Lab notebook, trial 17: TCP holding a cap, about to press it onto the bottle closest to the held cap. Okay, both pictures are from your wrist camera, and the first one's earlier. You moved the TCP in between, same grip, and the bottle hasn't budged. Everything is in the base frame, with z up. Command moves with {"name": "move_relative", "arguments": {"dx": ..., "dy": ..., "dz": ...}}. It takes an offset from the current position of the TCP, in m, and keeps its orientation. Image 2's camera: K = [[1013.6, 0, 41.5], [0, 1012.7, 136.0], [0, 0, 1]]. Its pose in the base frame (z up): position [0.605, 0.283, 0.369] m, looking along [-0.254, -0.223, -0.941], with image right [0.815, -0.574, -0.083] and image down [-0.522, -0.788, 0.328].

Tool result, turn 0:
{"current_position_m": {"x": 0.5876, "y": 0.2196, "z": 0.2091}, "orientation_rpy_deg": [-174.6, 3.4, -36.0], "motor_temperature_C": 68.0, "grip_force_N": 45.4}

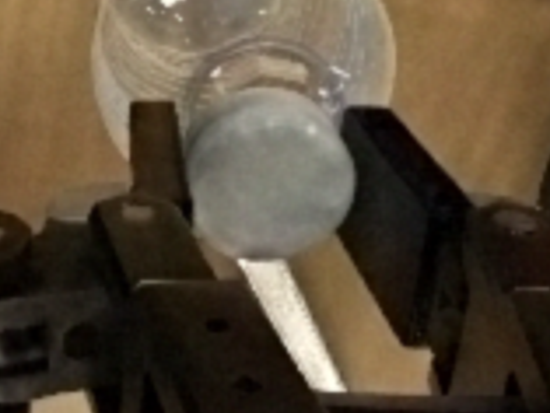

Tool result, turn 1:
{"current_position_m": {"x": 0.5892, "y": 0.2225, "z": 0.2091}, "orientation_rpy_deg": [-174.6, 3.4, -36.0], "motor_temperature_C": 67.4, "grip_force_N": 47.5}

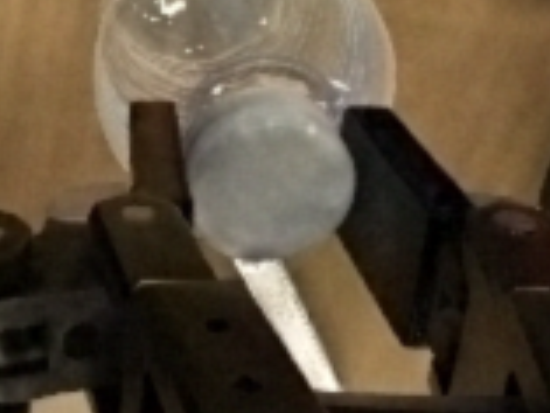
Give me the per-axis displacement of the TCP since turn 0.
{"x": 0.0016, "y": 0.0029, "z": 0.0000}
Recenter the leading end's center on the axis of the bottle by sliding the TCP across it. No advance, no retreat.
{"name": "move_relative", "arguments": {"dx": 0.0022, "dy": -0.0035, "dz": 0.0000}}
